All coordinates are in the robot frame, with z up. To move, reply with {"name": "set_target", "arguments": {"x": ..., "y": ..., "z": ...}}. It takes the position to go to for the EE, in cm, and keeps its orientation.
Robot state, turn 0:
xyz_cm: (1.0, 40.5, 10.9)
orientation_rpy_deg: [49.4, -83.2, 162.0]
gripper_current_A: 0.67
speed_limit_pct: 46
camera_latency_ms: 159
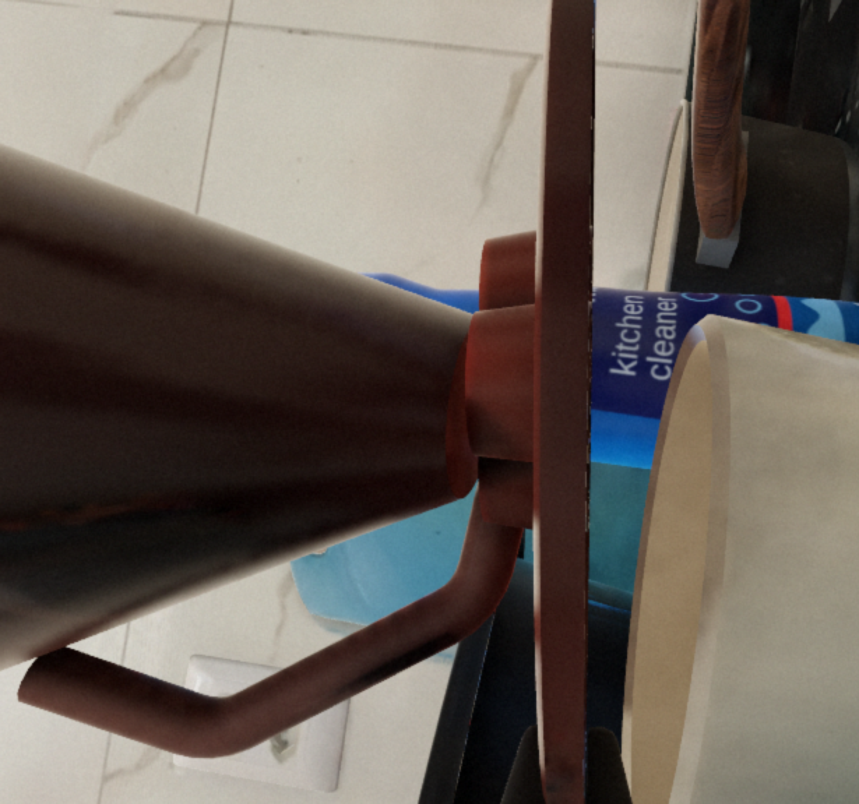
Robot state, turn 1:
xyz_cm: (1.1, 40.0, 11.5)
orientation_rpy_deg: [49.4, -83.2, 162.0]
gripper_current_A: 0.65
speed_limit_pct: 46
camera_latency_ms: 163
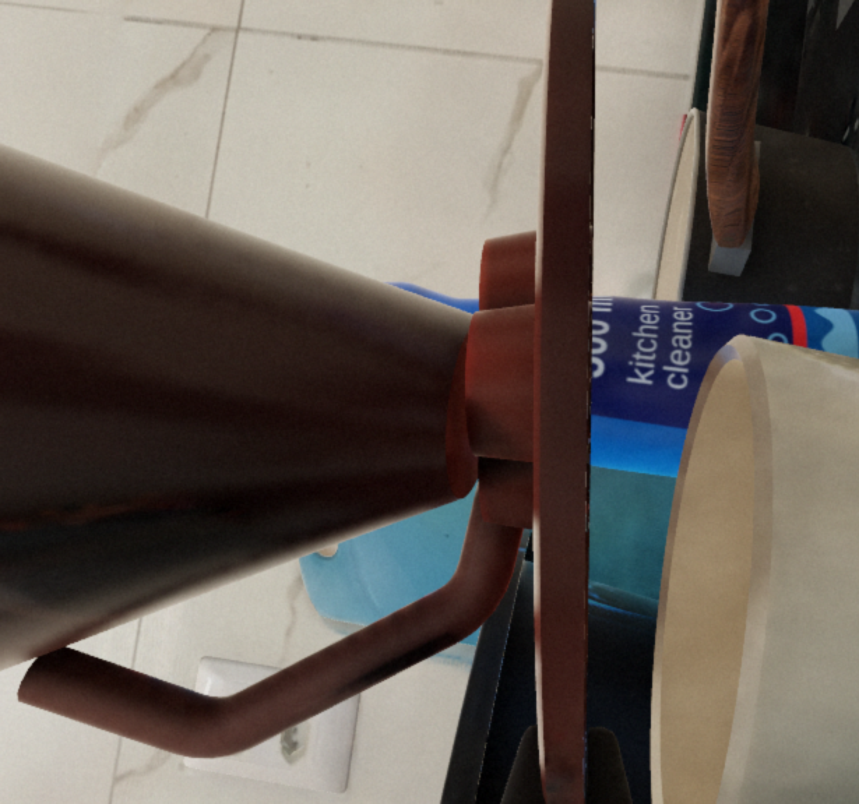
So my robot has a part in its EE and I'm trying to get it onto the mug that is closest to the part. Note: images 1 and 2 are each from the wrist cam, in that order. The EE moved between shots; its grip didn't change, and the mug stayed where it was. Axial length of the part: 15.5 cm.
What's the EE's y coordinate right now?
40.0 cm
